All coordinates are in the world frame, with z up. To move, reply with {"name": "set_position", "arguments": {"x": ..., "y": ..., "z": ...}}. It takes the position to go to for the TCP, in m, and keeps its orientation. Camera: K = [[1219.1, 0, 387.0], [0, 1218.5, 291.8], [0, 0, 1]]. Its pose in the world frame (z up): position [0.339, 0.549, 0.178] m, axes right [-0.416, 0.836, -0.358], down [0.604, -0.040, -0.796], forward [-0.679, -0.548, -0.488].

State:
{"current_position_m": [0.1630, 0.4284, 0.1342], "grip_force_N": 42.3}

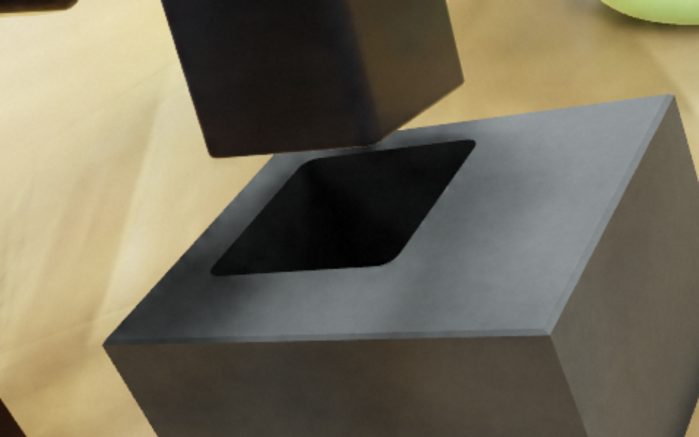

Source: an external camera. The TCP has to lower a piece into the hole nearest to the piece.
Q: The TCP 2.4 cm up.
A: {"name": "set_position", "arguments": {"x": 0.1630, "y": 0.4284, "z": 0.1582}}
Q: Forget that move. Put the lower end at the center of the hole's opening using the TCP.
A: {"name": "set_position", "arguments": {"x": 0.1718, "y": 0.4283, "z": 0.1218}}
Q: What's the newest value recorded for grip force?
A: 42.3 N
